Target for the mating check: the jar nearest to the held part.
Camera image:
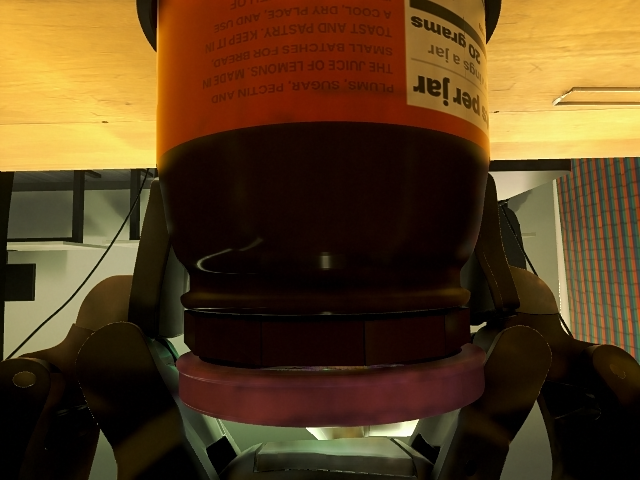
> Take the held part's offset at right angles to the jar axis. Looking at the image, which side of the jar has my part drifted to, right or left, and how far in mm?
Right, 0.9 mm

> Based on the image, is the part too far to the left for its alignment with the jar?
No

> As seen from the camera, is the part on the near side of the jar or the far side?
far

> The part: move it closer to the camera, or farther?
Closer

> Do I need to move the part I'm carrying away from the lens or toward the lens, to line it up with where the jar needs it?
I need to move it toward the lens.

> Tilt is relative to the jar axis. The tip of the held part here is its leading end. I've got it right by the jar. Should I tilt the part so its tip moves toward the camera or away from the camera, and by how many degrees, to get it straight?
Tip toward the camera, 4°
